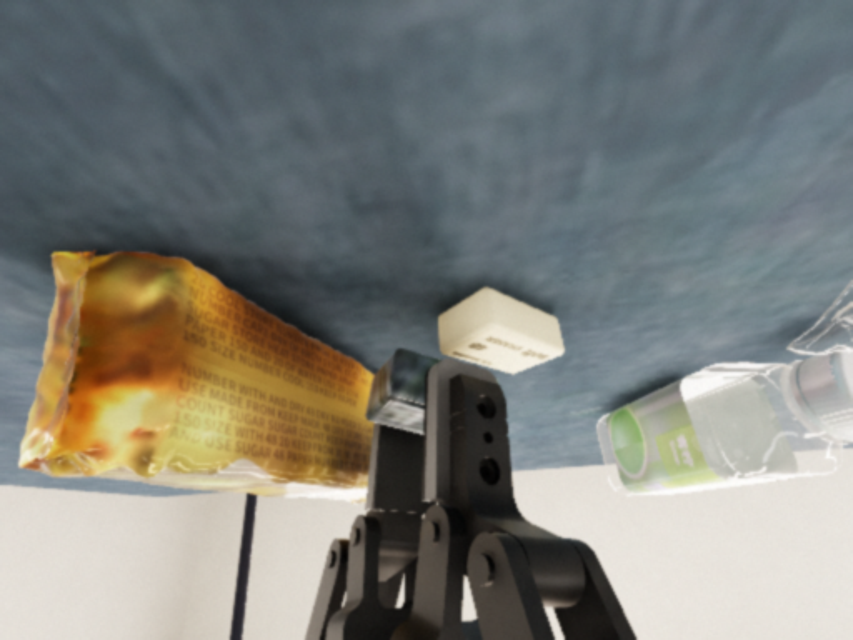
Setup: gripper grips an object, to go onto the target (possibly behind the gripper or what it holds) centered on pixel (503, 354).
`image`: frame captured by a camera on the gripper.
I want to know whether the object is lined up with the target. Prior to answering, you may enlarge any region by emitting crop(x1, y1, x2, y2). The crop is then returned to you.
crop(190, 120, 630, 560)
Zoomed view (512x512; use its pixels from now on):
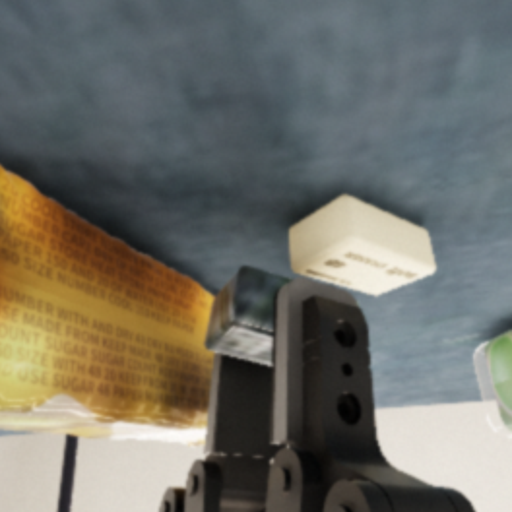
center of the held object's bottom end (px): (283, 297)
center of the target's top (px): (365, 273)
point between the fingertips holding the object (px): (282, 332)
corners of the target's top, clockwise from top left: (289, 273), (351, 241), (438, 273), (376, 297)
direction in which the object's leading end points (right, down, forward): [0.11, -0.83, 0.55]
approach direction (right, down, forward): [-0.04, -0.88, 0.47]
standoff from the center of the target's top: 8 mm
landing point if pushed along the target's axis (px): (282, 271)
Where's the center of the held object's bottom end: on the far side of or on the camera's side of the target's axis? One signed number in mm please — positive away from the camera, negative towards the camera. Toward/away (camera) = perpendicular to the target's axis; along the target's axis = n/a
-7
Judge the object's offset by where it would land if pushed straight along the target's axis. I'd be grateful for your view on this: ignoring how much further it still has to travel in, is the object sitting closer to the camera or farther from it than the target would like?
closer
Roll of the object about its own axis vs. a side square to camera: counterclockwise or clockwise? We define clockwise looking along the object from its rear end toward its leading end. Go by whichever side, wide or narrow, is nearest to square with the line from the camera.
clockwise
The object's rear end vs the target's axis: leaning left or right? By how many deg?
8° left
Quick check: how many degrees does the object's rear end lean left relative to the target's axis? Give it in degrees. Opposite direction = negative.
+8
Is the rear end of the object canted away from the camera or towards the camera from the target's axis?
towards
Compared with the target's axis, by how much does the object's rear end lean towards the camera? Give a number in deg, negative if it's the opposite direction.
+6
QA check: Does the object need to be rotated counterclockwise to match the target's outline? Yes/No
No
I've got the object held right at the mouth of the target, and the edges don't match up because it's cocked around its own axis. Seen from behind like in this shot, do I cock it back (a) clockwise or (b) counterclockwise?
a
